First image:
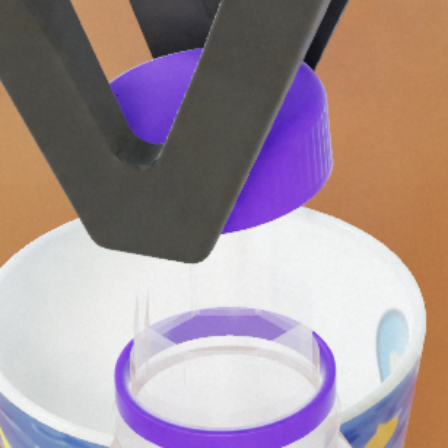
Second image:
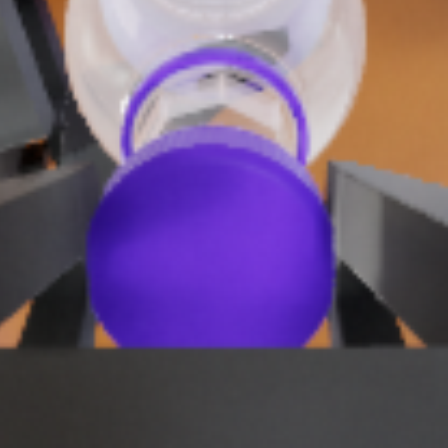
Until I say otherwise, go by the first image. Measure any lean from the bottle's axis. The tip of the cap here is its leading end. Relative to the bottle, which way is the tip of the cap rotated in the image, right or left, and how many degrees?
Right, 7 degrees
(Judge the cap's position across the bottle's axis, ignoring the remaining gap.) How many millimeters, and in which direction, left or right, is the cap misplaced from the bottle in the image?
1 mm, left
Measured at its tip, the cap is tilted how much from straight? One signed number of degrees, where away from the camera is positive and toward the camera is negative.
-2°
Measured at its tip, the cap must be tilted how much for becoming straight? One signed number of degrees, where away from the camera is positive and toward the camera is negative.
+2°
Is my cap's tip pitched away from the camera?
No.
